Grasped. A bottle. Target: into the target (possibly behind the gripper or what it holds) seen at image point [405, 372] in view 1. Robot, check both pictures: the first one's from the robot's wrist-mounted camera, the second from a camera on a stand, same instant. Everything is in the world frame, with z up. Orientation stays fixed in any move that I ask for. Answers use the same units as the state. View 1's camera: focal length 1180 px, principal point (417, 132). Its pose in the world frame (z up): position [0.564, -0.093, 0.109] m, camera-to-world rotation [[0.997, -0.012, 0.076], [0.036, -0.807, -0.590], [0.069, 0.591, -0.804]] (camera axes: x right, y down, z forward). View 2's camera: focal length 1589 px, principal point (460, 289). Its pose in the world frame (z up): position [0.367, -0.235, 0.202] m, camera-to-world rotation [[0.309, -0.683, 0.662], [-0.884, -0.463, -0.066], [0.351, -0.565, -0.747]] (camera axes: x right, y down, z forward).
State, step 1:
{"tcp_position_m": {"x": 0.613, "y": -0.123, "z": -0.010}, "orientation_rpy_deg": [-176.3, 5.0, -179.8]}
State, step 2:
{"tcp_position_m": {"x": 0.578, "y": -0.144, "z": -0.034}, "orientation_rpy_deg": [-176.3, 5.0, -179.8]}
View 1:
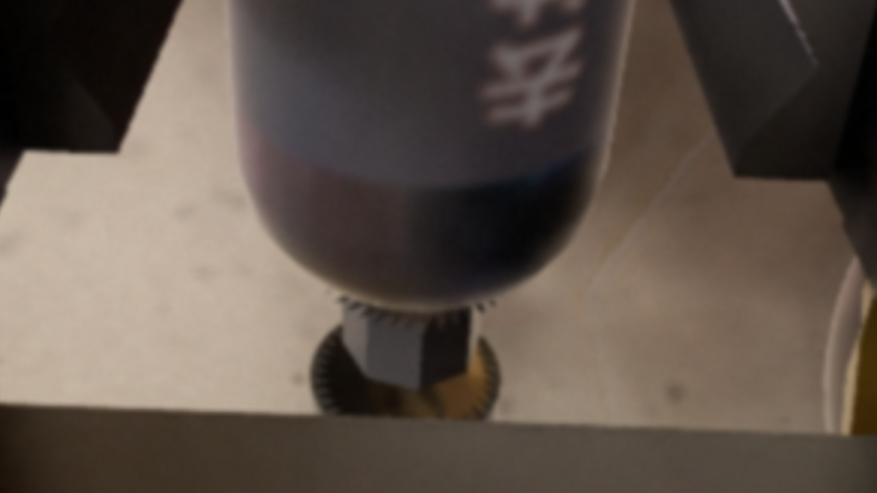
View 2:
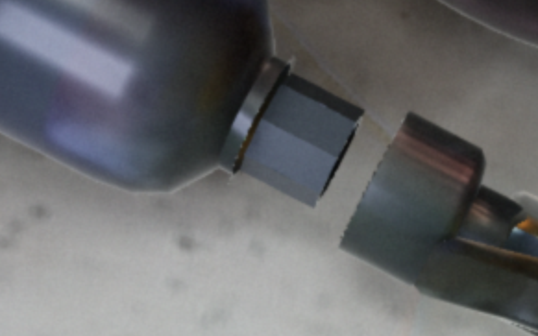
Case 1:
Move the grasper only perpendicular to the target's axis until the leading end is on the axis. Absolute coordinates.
{"x": 0.577, "y": -0.144, "z": -0.034}

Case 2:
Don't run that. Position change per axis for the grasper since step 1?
{"x": -0.035, "y": -0.021, "z": -0.024}

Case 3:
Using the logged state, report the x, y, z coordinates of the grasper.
{"x": 0.578, "y": -0.144, "z": -0.034}
